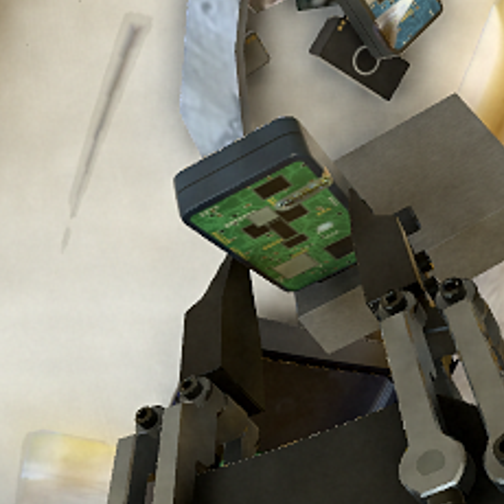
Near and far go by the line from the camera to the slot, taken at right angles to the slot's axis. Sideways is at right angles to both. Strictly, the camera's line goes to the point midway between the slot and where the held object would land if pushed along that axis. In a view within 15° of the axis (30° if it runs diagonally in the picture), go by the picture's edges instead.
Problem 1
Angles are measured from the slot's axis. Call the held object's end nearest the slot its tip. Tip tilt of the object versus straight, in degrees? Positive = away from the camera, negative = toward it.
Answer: +25.8°
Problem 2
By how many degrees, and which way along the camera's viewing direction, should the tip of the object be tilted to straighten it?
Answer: 25.8° toward the camera
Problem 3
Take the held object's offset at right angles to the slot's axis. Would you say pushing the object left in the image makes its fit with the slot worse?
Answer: Yes
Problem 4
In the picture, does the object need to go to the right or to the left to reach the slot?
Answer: It needs to go to the right.
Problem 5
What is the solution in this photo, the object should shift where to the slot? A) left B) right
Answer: B
